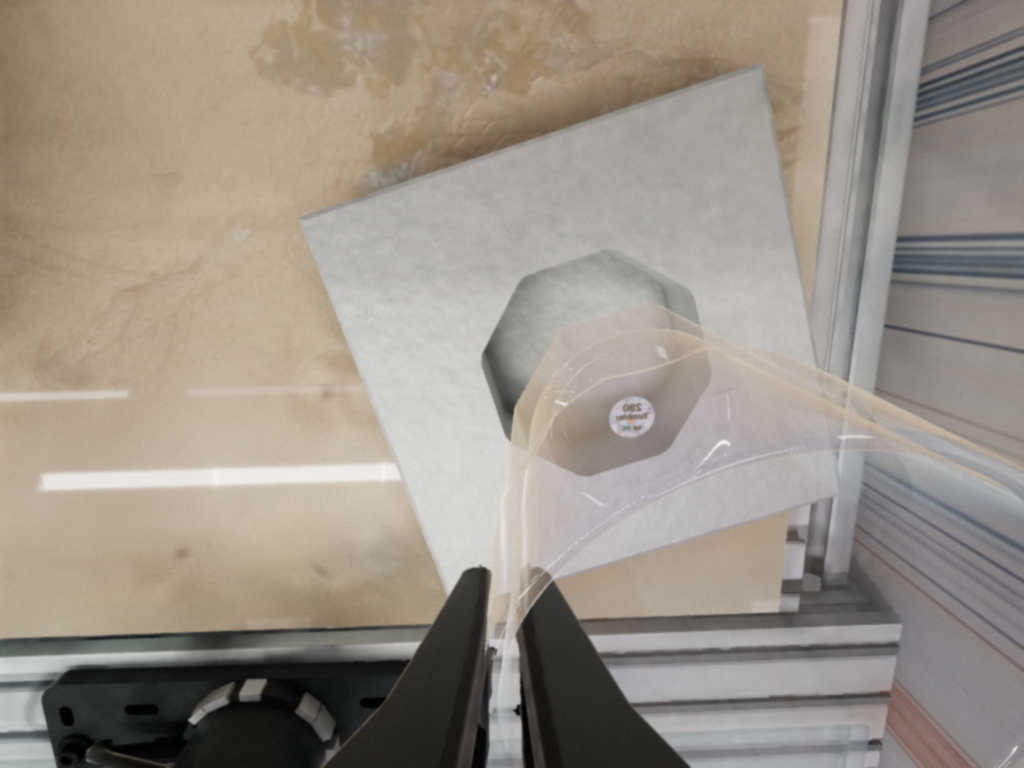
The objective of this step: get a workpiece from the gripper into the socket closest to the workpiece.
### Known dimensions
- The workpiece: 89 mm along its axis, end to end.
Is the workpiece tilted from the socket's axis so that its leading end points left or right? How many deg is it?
0°
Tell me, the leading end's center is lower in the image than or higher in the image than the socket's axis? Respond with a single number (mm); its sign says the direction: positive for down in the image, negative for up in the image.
5.9
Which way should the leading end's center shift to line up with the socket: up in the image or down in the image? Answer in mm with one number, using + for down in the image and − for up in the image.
-5.9
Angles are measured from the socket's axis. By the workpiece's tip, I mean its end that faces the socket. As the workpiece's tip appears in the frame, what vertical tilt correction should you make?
Tip tilted down
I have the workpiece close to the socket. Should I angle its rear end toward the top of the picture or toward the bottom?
Top
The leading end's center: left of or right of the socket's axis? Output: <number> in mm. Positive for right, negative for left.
3.5
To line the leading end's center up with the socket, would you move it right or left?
Left
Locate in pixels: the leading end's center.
x=629, y=412
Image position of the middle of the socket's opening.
x=597, y=368
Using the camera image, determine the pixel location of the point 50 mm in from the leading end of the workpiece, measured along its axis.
x=688, y=522
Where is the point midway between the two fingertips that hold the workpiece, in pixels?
x=503, y=598
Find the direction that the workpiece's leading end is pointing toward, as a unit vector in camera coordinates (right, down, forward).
[-0.04, -0.39, 0.92]
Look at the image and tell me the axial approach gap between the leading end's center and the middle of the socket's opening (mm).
31.1 mm
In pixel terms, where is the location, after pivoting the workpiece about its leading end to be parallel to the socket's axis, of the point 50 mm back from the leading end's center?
x=690, y=486
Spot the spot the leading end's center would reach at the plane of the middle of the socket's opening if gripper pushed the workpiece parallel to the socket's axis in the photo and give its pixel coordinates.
x=607, y=385
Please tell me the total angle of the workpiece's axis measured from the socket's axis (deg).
9°
